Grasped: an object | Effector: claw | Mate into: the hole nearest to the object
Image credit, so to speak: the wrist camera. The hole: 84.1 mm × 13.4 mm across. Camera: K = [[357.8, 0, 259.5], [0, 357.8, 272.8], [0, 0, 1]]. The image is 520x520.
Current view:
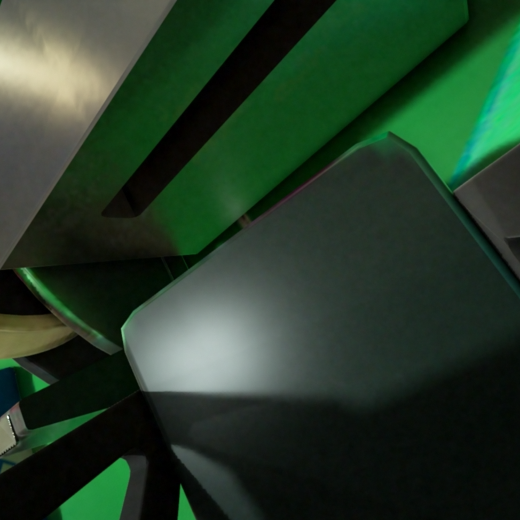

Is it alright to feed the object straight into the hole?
No. Swing the object's rear end 3.0° away from the camera, pivoting on its leading end. Roll it 11.5° counterclockwise, as seen from its rear end. Move the object 7.8 mm right and 3.1 mm towards the camera. Then guide it straight in.
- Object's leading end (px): (237, 238)
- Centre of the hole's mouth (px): (207, 115)
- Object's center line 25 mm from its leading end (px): (291, 335)
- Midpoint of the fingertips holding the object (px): (292, 328)
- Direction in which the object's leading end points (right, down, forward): [-0.47, -0.85, 0.25]
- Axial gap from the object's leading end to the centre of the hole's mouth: 29.0 mm
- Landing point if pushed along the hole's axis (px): (183, 138)
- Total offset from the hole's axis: 8.4 mm
